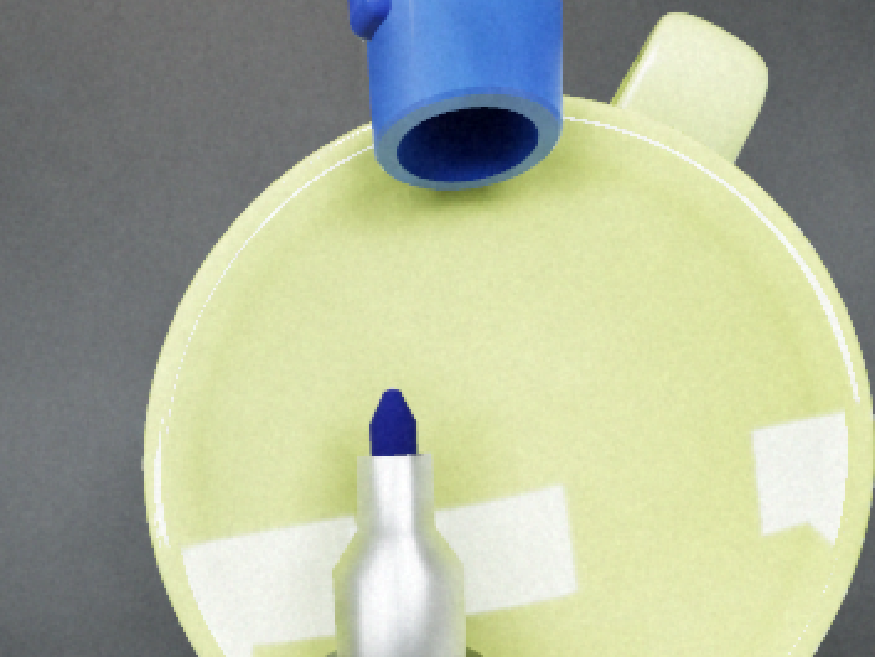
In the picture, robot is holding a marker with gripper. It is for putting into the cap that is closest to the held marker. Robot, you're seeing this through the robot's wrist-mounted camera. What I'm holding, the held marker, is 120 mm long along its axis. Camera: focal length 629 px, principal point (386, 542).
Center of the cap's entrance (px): (466, 148)
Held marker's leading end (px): (391, 387)
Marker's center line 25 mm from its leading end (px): (400, 641)
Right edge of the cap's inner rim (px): (538, 141)
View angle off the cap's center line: 64.0°
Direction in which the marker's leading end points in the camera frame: [-0.04, -0.98, -0.17]
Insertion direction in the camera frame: [-0.05, -0.99, -0.10]
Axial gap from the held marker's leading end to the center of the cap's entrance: 21.9 mm
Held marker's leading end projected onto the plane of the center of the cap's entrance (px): (379, 140)
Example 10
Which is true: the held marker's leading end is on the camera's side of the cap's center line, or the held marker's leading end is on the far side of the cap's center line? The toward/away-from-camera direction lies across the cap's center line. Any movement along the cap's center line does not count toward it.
Camera's side
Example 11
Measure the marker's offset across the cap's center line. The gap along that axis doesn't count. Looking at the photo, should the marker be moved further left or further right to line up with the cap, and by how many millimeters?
Further right, 8.0 mm
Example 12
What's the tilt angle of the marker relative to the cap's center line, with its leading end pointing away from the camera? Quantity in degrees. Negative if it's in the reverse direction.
-4.5
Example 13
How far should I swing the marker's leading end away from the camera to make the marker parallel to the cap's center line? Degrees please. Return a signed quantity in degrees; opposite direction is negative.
+4.5
